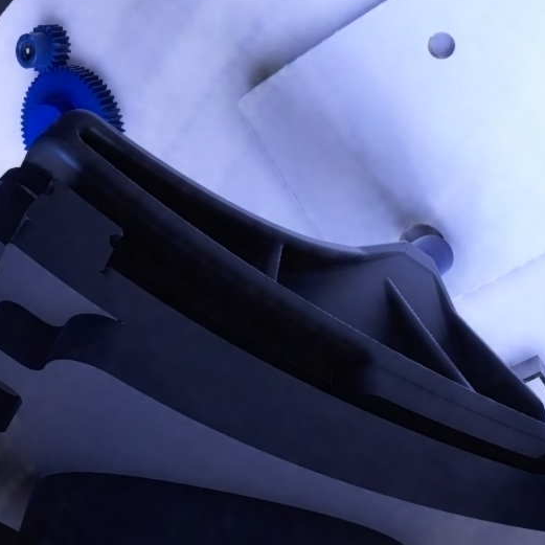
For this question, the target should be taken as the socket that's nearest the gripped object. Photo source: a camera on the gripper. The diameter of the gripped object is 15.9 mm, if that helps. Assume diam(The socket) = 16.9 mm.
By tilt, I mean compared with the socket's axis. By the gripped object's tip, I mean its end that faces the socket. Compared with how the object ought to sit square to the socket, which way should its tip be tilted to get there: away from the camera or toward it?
Toward it

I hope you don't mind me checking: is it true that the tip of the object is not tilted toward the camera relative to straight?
Yes
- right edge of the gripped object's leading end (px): (453,262)
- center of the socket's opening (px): (421,246)

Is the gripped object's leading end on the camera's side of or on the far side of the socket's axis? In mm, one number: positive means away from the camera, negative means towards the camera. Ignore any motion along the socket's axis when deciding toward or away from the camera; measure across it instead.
1.3
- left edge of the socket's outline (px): (398,241)
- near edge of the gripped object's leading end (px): (437,235)
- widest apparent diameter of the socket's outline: 47 px
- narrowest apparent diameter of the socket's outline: 42 px

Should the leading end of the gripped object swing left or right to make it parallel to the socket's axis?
left
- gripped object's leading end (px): (432,256)
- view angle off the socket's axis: 25°
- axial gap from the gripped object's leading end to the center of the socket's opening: 3.8 mm
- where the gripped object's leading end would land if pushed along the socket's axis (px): (433,251)
